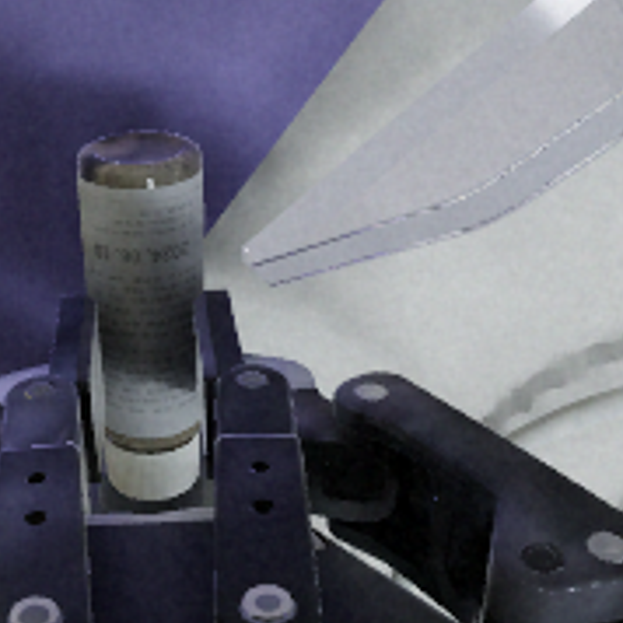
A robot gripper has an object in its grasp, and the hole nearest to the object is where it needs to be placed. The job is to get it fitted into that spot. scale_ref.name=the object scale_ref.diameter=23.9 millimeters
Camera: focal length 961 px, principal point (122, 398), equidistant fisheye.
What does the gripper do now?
Tilt the object's back end 7° nearer to the camera, pivoting on its leading end. Move the object 0.6 mm nearer to the camera. Then slide it straight in.
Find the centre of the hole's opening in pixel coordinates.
(151, 491)
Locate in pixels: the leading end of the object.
(153, 472)
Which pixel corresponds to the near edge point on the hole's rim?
(153, 531)
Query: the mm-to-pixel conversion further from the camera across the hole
3.1
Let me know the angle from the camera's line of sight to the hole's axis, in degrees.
43°
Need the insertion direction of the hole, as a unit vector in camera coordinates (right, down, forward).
[0.05, 0.75, 0.66]
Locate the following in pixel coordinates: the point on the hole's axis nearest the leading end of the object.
(151, 474)
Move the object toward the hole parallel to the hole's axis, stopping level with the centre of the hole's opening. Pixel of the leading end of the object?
(153, 489)
